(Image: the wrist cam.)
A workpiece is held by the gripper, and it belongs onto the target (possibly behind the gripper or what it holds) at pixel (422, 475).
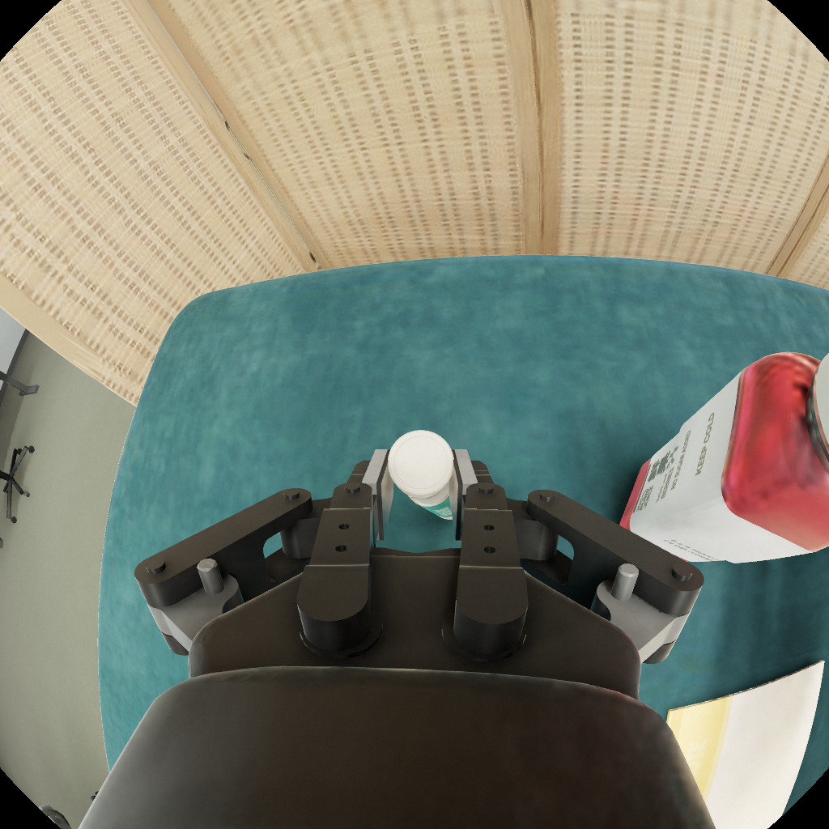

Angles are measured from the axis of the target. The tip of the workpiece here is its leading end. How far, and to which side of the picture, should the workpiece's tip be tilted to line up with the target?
13° to the right
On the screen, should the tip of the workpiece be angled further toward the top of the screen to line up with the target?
No
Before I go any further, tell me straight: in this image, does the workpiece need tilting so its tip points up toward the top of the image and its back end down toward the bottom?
No
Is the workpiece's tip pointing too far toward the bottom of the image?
No
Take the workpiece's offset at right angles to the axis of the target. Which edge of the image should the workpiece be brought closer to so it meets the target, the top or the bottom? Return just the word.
bottom
